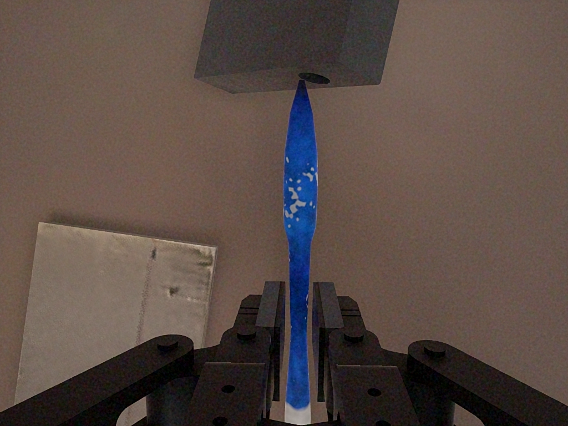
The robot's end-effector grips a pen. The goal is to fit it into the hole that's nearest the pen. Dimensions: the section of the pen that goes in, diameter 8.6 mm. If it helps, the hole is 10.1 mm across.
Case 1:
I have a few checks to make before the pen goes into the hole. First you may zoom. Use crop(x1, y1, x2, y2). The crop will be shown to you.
crop(230, 20, 410, 200)
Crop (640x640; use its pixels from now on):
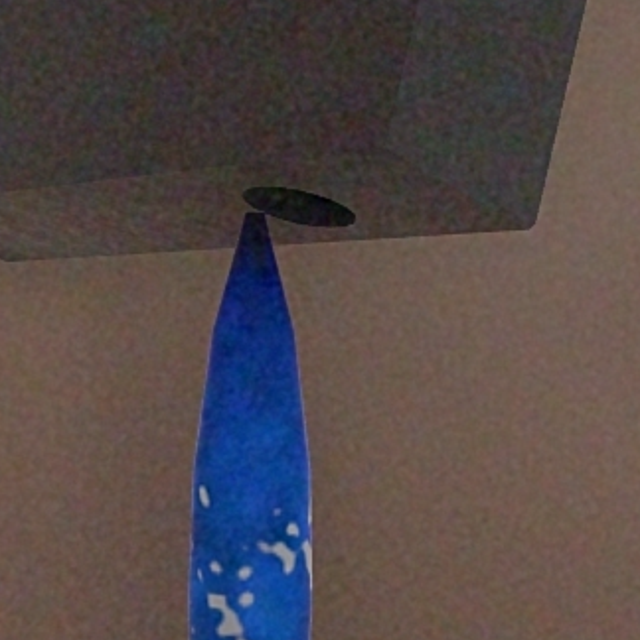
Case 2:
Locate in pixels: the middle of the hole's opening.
(299, 207)
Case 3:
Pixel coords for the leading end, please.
(254, 211)
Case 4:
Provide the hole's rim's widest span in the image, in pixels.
116 px
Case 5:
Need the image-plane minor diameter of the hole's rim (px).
33 px
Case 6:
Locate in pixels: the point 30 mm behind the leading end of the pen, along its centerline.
(249, 558)
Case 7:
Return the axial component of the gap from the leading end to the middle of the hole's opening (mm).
1.7 mm
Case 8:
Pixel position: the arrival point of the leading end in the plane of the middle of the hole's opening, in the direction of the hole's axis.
(259, 191)
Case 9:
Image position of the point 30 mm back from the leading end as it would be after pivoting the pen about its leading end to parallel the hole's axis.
(177, 553)
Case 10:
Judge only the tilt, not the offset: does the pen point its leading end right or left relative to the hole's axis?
left
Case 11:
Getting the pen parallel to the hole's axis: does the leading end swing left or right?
right
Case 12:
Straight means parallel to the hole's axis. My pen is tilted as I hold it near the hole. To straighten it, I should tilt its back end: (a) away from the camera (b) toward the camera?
b
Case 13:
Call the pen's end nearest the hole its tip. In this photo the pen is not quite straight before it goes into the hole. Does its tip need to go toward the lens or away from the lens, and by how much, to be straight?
Away from the lens, 13°
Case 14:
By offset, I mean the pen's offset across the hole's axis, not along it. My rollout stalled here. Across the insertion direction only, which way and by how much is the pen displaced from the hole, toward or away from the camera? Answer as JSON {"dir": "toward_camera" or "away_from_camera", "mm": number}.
{"dir": "toward_camera", "mm": 1.9}
